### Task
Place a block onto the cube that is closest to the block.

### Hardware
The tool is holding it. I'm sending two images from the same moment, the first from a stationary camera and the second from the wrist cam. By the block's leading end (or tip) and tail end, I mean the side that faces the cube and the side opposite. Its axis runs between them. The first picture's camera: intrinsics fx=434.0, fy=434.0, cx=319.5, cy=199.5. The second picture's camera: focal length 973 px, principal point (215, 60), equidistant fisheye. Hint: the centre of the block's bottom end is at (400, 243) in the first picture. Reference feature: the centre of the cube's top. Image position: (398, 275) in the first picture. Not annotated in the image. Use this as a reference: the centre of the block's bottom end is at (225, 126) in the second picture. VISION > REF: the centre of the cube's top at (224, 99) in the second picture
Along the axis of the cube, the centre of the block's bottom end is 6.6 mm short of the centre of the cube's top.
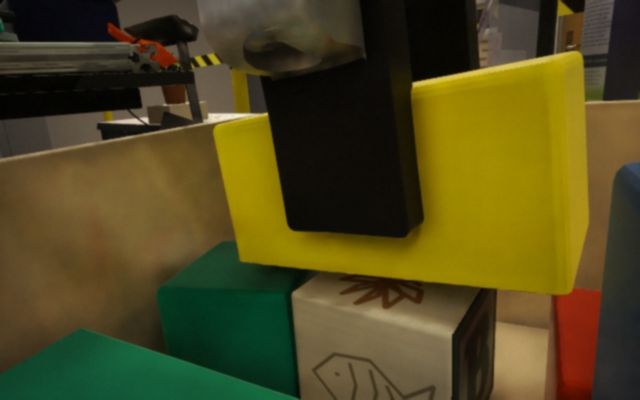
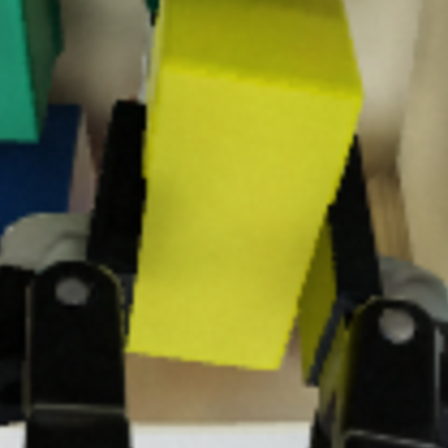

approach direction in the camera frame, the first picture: [0.07, 0.96, 0.27]
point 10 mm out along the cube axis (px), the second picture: (224, 138)
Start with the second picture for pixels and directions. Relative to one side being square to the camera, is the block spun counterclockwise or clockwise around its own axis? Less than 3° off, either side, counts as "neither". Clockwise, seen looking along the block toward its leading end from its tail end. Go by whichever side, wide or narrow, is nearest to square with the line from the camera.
clockwise
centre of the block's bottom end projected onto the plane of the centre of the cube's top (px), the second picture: (225, 100)
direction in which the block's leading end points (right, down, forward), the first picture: [0.18, 0.96, 0.23]
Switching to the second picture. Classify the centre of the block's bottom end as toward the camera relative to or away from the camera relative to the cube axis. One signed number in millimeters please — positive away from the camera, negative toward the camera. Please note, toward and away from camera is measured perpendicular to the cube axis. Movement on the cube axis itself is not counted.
0.3
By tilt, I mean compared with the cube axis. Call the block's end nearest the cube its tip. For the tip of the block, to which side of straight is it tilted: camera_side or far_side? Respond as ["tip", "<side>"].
["tip", "far_side"]
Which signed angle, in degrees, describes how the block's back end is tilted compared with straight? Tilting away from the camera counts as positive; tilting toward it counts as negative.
-7°
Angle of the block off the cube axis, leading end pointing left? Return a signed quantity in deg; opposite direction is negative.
-1
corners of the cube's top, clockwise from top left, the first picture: (287, 292), (365, 238), (500, 260), (453, 337)
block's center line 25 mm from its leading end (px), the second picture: (222, 223)
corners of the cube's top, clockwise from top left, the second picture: (147, 22), (325, 42), (291, 167), (132, 150)
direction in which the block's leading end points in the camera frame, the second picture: [0.03, -0.54, 0.84]
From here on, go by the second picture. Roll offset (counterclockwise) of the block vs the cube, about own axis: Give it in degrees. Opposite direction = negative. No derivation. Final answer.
-1
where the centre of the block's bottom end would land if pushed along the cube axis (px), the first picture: (400, 275)
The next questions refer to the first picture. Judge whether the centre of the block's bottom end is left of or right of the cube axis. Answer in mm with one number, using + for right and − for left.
0.4
